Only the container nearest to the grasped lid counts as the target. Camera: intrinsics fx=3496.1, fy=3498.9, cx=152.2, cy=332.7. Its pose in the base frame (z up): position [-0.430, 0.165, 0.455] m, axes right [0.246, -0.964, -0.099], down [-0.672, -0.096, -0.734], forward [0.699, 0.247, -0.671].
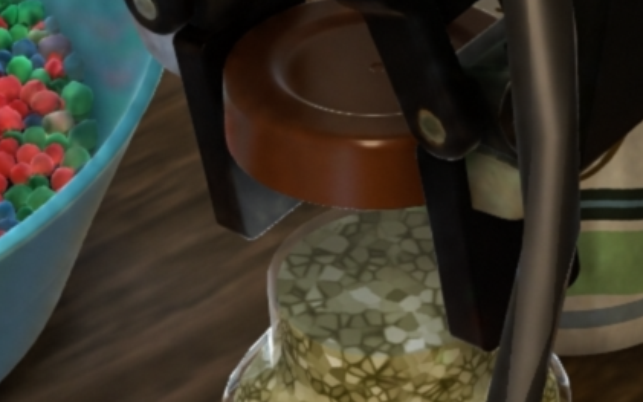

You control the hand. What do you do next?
Tilt the grasped lid's back end 2° to the left and 8° toward the viewer, pivoting on its bottom. Then slide it straight on.

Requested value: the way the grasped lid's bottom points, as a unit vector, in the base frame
[-0.15, 0.00, -0.99]

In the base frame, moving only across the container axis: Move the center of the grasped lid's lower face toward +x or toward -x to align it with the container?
+x

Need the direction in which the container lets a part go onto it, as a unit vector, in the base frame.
[0.00, 0.00, -1.00]

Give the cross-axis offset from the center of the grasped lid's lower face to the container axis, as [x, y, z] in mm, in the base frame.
[1.1, 0.6, 0.0]

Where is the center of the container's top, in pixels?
(388, 274)

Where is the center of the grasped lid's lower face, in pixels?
(379, 131)

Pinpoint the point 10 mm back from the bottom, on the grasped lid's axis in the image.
(377, 71)

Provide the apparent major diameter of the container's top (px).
243 px

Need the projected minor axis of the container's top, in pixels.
159 px

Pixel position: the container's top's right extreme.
(510, 265)

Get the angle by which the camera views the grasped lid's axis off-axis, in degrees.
59°

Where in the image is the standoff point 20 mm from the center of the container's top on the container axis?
(380, 173)

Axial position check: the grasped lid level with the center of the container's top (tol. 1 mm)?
No

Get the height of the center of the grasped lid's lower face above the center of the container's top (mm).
29.1 mm

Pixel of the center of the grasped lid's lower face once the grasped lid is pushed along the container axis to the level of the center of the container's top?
(390, 279)

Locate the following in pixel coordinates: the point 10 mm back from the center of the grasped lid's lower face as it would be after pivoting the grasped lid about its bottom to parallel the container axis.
(375, 77)
